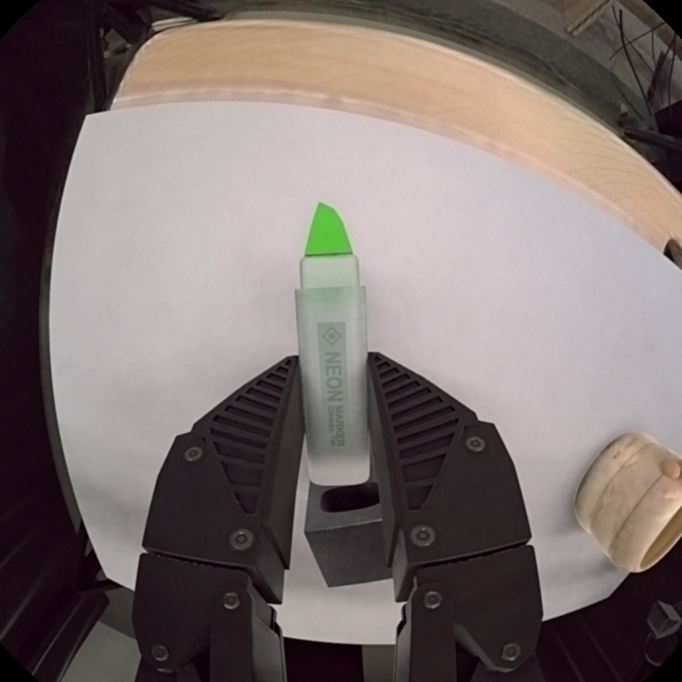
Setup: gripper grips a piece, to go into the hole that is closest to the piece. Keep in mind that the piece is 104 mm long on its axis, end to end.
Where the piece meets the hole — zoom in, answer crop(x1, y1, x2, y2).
crop(110, 200, 490, 580)
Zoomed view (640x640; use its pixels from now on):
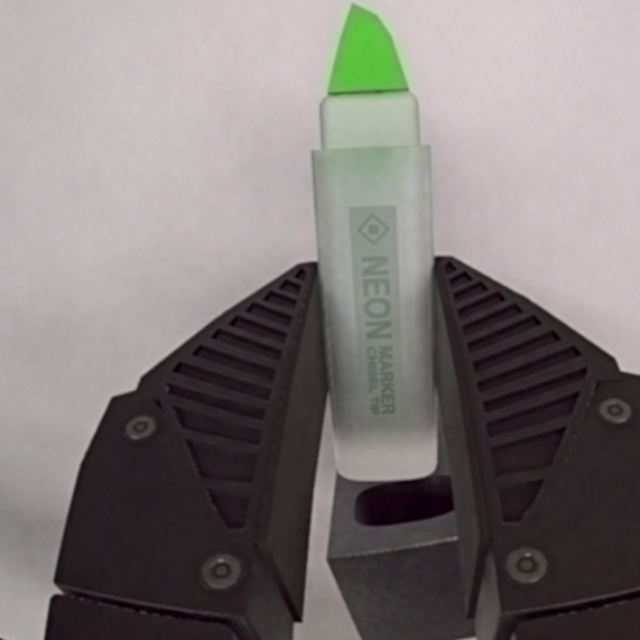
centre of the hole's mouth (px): x=407, y=500
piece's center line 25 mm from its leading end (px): x=382, y=375
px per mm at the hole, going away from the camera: 2.6
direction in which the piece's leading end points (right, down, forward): [0.04, 0.98, 0.19]
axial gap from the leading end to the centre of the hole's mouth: 7 mm
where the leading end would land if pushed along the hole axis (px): x=392, y=488
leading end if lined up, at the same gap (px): x=401, y=478
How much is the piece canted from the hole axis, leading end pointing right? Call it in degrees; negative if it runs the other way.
-9
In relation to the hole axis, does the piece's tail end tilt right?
yes
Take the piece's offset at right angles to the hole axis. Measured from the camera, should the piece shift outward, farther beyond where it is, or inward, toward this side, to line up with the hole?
Inward
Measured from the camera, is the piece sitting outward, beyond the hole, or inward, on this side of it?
Outward
